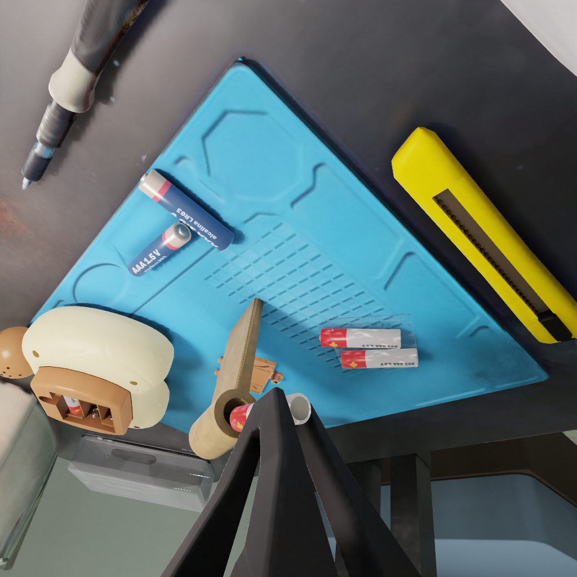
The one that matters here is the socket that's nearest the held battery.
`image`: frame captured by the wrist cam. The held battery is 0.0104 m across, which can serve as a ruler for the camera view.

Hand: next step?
Swing the held battery's back end 9 degrees left and 9 degrees up in the image, pivoting on its leading end. Shift the held battery 0.4 cm up in the image. Then guide it straight in.
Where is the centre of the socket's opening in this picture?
(237, 412)
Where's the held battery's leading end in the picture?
(238, 419)
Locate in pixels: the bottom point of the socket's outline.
(236, 428)
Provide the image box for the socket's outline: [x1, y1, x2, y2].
[223, 398, 251, 428]
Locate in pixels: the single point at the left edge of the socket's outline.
(223, 410)
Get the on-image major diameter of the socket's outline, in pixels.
31 px
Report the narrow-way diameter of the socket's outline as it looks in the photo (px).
28 px
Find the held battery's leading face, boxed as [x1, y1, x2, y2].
[228, 406, 249, 431]
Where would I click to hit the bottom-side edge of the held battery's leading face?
(237, 431)
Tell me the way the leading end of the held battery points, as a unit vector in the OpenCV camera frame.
[-0.57, 0.34, 0.75]
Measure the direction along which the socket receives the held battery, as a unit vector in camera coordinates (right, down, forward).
[-0.44, 0.53, 0.73]
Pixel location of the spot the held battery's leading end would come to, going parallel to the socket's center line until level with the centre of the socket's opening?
(236, 421)
